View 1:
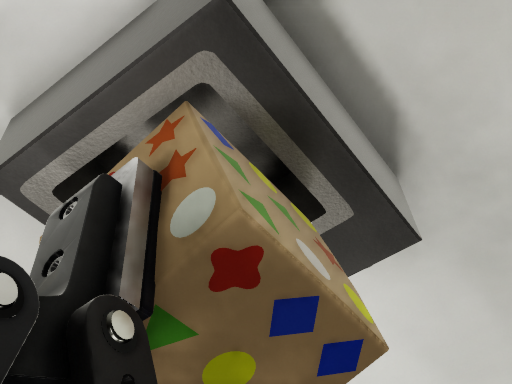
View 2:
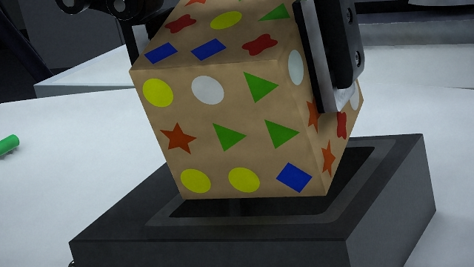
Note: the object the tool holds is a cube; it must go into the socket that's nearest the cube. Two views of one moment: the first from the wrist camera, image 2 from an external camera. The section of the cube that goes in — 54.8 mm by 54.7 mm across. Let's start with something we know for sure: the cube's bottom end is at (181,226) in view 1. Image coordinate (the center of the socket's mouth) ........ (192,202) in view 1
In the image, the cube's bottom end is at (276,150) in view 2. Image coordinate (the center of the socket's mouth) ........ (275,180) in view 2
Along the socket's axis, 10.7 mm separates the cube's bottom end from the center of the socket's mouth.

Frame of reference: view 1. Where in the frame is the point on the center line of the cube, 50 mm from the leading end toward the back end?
(221,354)

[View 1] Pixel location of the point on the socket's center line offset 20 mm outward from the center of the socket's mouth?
(190,251)

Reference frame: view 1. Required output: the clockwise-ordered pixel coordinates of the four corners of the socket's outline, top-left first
(46,192), (205,77), (328,212), (183,293)

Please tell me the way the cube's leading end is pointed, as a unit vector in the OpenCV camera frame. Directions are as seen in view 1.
[-0.28, -0.48, 0.83]

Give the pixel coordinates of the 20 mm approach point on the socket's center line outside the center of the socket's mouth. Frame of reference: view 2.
(263,128)

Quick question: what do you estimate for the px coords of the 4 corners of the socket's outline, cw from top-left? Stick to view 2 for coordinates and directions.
(166,217), (237,152), (377,145), (322,215)

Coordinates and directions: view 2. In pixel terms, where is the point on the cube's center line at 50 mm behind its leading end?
(231,32)

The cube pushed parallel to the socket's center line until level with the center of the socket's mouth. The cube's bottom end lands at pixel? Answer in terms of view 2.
(282,178)

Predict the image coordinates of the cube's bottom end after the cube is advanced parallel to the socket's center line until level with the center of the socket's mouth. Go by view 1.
(183,201)

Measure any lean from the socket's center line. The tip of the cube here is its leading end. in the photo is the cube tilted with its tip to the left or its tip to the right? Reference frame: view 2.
right

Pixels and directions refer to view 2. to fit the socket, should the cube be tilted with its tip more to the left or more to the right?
left

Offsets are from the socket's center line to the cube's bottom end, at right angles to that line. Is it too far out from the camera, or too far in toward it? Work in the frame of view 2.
Too far out from the camera, 0.7 mm.

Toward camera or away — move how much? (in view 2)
0.7 mm toward the camera.

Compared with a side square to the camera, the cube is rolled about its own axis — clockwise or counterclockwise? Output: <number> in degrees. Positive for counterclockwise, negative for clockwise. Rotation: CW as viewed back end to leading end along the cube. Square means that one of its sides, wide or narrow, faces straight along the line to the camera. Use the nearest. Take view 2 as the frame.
-30

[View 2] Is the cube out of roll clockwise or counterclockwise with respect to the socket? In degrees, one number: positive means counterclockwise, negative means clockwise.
1

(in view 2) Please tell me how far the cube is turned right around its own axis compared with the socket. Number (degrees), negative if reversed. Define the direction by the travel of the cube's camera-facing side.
1

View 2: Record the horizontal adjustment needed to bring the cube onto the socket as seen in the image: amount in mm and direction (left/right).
2.8 mm left

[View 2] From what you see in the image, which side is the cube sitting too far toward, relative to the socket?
The right

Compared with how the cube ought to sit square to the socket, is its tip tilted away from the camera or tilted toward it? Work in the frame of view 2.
Away from the camera

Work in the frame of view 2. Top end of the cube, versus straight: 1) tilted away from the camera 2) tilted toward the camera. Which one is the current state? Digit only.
2

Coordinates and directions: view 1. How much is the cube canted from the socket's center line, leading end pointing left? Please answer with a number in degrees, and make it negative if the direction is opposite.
11

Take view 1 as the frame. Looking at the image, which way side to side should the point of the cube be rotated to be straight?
Right
